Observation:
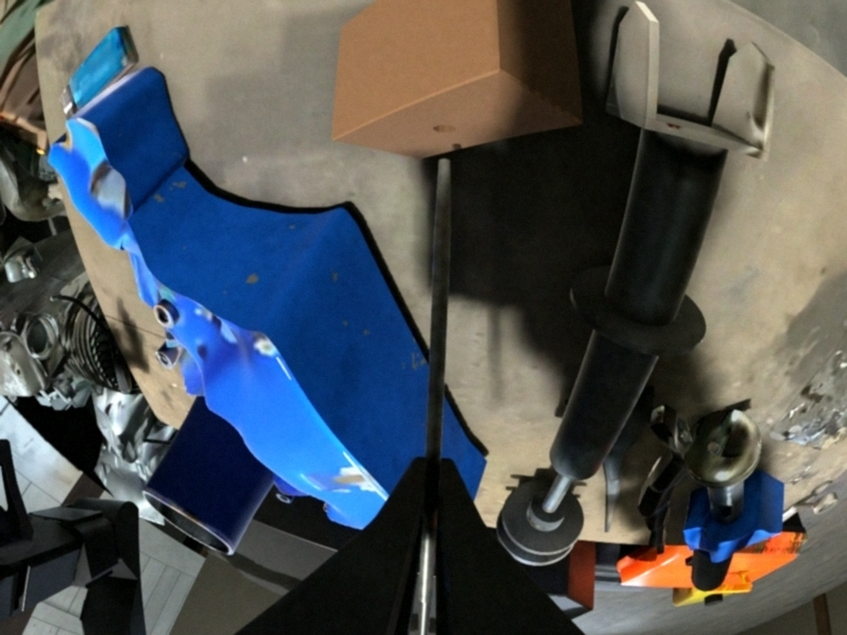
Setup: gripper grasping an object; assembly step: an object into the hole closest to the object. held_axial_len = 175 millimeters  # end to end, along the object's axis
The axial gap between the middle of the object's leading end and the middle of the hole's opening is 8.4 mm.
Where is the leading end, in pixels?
(444, 160)

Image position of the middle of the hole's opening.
(444, 128)

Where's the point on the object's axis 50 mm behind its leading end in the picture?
(437, 349)

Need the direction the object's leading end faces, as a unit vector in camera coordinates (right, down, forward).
[0.04, -1.00, -0.03]

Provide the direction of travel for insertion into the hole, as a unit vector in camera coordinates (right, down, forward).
[0.02, -0.99, -0.13]

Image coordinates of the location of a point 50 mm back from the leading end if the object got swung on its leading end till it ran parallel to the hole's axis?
(440, 346)

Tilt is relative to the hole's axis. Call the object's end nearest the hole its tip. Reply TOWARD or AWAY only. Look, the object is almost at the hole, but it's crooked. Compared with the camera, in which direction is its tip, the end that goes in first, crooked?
AWAY

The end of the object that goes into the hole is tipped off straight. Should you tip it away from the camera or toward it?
toward

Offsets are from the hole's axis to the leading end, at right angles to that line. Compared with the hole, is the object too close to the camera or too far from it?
Too far

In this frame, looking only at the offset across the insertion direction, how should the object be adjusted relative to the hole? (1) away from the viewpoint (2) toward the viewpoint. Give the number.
2

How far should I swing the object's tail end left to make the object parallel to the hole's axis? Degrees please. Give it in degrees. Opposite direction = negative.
-1
